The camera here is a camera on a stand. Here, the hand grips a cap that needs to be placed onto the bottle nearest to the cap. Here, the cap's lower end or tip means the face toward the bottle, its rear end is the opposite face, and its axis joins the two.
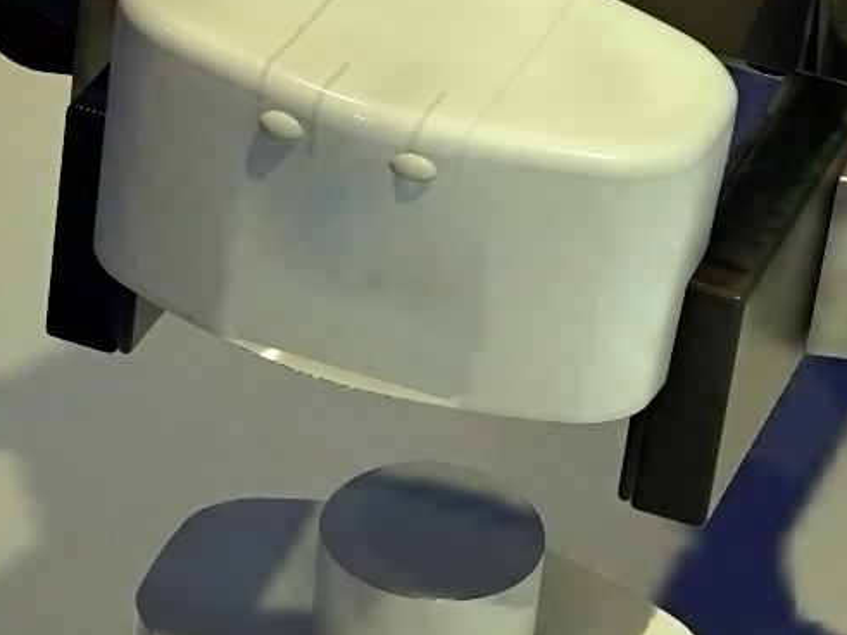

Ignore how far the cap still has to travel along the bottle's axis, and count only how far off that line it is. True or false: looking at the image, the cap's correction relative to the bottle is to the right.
True
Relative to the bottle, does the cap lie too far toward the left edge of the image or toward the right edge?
It lies too far toward the left edge.
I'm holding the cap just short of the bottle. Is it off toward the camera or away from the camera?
It's off away from the camera.
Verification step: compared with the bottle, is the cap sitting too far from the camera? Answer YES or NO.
YES
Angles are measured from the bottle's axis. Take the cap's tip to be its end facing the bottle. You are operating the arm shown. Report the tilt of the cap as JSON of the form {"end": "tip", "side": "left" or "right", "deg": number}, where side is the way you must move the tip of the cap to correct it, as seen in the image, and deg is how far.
{"end": "tip", "side": "right", "deg": 3}
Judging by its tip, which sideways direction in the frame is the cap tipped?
Left
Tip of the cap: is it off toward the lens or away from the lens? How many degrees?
Toward the lens, 4°
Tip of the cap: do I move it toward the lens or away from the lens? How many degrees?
Away from the lens, 4°
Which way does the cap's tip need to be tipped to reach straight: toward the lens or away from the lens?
Away from the lens, by 4°.
